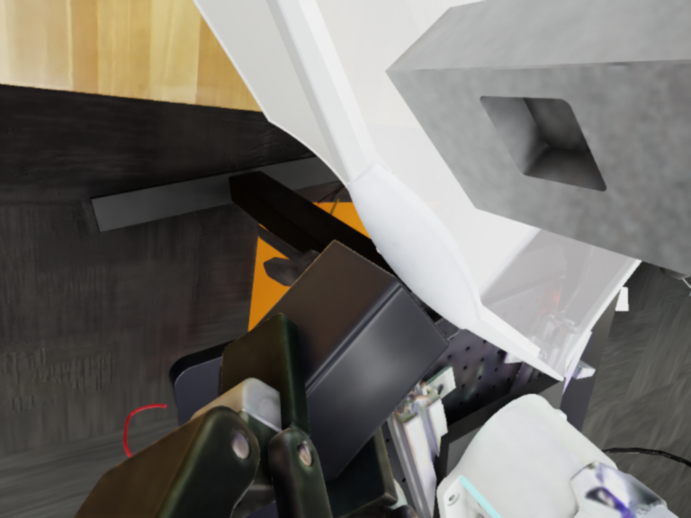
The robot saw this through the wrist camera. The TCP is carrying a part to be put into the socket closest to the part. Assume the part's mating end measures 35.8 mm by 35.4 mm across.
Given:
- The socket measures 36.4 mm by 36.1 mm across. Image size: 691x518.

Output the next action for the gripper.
Twist the part 6° anticlockwise, as seen from its back end. Shift the part 3 mm to the right and 2 mm toward the viewer. Then slide it straight in.

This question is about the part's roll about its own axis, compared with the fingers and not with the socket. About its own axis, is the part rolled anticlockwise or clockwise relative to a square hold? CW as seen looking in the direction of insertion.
Clockwise

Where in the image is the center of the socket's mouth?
(540, 142)

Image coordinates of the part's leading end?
(391, 290)

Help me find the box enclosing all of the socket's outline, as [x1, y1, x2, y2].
[477, 95, 609, 192]

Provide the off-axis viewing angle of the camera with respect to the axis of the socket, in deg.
61°

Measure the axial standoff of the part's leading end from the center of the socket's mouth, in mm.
67 mm

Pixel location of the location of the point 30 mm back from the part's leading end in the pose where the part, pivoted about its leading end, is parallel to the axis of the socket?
(324, 364)

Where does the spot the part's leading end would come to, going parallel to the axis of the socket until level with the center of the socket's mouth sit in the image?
(530, 138)

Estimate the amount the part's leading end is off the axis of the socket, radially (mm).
4 mm
